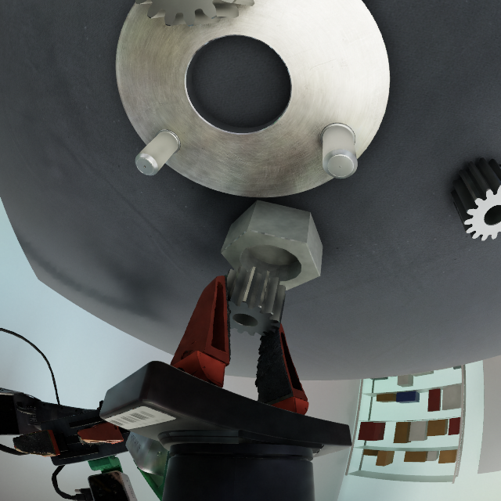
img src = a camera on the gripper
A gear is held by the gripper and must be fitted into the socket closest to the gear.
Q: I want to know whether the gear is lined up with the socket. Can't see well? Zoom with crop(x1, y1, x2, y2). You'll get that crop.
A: crop(190, 220, 320, 350)
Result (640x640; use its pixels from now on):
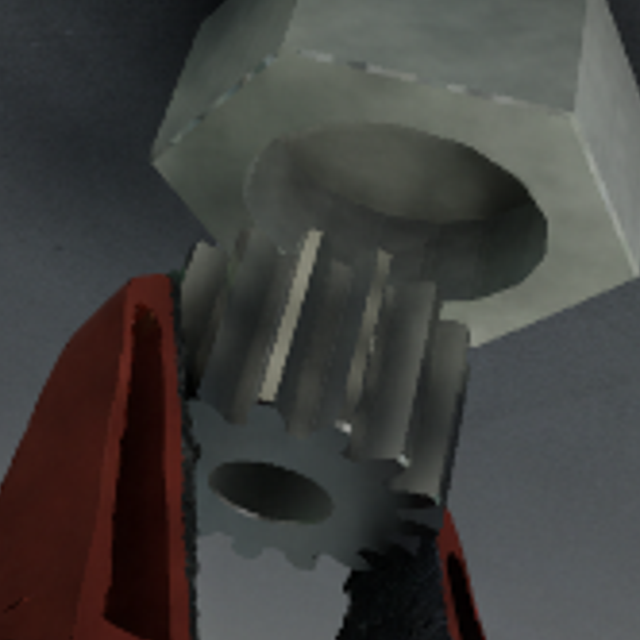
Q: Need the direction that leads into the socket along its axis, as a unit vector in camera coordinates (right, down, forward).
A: [0.24, -0.78, 0.58]
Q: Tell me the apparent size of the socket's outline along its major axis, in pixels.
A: 308
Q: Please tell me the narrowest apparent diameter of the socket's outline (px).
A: 170
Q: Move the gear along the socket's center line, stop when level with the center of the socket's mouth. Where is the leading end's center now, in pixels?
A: [345, 219]
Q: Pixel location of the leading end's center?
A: [315, 330]
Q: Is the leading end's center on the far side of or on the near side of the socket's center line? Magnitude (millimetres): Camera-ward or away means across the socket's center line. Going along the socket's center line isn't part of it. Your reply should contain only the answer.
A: 2.6 mm to the far side
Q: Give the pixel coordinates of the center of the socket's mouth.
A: [393, 221]
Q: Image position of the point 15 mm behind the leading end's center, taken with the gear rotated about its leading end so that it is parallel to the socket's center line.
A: [288, 431]
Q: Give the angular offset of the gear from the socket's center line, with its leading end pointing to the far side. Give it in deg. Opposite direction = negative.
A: 7
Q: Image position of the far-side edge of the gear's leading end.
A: [297, 410]
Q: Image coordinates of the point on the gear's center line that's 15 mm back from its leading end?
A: [289, 424]
